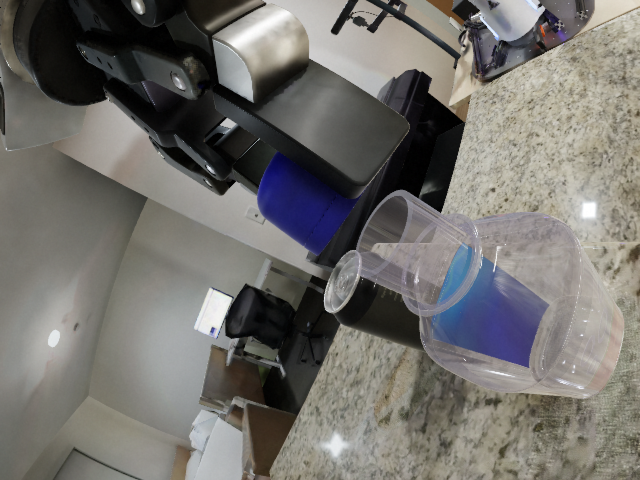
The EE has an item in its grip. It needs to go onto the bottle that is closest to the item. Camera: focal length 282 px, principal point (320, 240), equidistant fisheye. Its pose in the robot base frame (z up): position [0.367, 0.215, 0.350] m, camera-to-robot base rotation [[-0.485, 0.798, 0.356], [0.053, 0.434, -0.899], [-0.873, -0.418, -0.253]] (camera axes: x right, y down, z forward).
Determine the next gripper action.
Swing the item's back end 6° down in the image and 15° closer to the camera, pivoting on its leading end. Move the item 2.4 mm down in the image and 1.1 mm closer to the camera. Then push it straight on.

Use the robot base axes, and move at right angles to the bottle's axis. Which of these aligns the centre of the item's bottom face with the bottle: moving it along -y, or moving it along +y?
+y

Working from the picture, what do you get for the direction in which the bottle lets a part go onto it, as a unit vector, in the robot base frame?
[0.00, 0.00, -1.00]

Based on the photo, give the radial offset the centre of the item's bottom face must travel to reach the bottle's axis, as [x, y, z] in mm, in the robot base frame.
[2.1, 1.6, 0.0]

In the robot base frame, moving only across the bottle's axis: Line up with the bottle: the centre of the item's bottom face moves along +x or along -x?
+x

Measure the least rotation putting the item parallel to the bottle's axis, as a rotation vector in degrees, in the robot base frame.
[-16, 3, 0]

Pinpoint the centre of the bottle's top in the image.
(380, 232)

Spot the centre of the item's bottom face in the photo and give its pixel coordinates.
(351, 205)

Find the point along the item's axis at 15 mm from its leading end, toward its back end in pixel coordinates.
(302, 173)

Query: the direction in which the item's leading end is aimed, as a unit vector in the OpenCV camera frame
[0.83, 0.56, 0.01]

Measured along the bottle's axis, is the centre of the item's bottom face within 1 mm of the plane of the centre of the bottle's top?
no

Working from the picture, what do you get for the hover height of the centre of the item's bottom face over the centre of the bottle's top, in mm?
10.2

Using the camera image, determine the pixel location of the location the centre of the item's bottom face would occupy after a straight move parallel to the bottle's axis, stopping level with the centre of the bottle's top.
(383, 223)

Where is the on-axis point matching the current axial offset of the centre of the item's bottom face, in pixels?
(348, 214)

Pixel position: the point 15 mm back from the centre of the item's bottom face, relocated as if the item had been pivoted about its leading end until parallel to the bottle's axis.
(298, 177)
